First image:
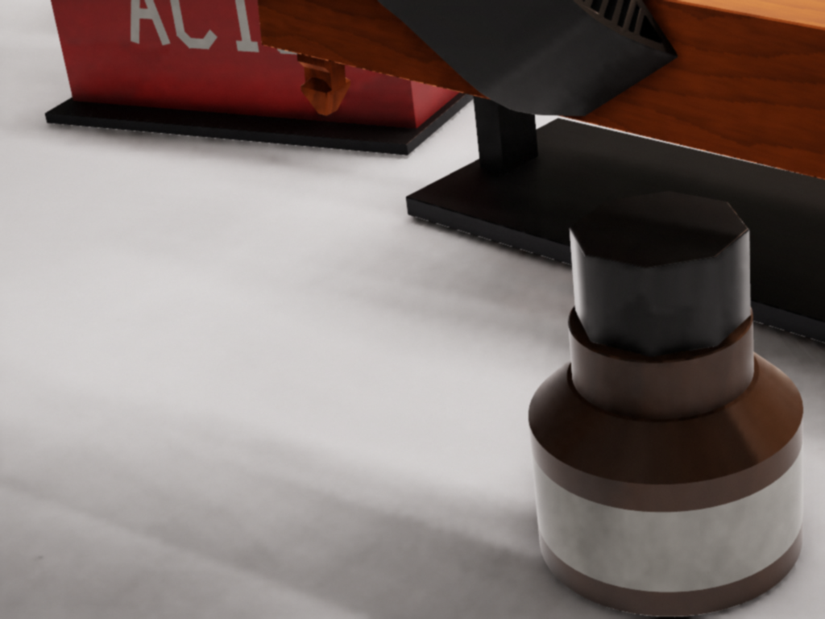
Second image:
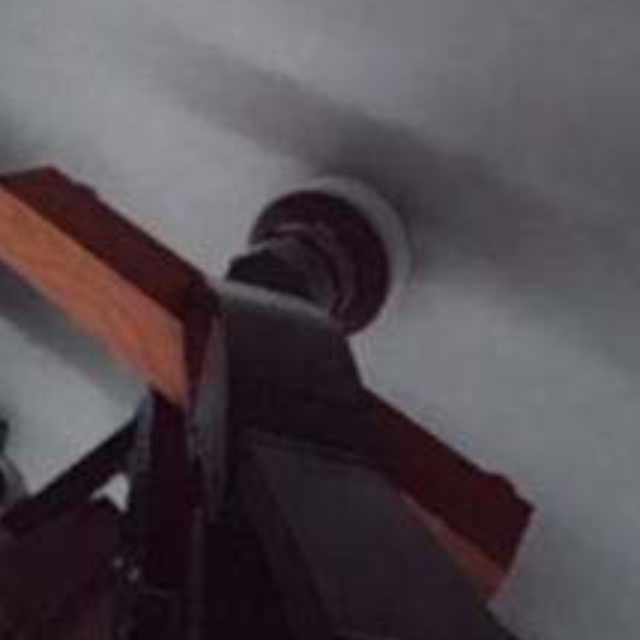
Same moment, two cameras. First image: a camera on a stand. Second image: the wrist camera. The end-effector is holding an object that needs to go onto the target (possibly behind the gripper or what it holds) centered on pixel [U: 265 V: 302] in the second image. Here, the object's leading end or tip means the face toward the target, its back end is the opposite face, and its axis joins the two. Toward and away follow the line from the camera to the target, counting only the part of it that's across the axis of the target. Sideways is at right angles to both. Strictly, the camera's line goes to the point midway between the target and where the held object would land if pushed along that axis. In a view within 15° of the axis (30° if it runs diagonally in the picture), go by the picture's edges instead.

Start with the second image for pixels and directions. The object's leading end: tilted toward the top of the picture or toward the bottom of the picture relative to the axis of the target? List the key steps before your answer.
Leading end at (269, 317)
10 mm back along its center line: (251, 328)
If it were straight, that would be at (253, 329)
The difference has a component of 2.3 px toward the top of the picture
At about 3.74 px/mm, that's 2.3 / 3.74 = 0.6 mm
Its back end leans asin(0.6 / 10) = 3° that way, so its leading end points toward the bottom of the picture
Answer: Down
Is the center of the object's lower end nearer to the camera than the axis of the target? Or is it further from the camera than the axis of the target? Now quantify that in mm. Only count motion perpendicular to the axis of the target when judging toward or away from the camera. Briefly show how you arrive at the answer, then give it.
The second image: leading end at (269, 317), target at (265, 302)
The first image: leading end at (633, 192), target at (657, 227)
Let g be the gap along the axis, d the offset away from the second image's camera, and s the offset downward in the second image
s ≈ 4.0 mm
In the second image it looks 1.5 mm out along the axis: 0.54 g + 0.84 d - 0.01 s = 1.5
In the first image it looks 6.4 mm out along the axis: 0.9 g + 0.24 d + 0.36 s = 6.4
Solving: g = 6.1 mm, d = -2.1 mm
Answer: 2.1 mm nearer
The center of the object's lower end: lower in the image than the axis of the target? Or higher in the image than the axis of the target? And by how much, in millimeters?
4.0 mm lower
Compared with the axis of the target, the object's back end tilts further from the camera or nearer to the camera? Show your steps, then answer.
Leading end at (269, 317)
10 mm back along its center line: (251, 328)
If it were straight, that would be at (253, 329)
The difference has a component of 1.4 px further from the camera
At about 3.04 px/mm, that's 1.4 / 3.04 = 0.5 mm
Its back end leans asin(0.5 / 10) = 3° that way, so its leading end points nearer to the camera
Answer: Further
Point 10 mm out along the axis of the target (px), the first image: (654, 176)
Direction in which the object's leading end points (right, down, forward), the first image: [0.04, 0.87, 0.50]
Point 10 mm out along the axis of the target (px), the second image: (249, 313)
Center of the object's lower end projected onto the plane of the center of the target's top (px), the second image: (278, 310)
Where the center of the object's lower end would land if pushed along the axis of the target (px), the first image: (634, 223)
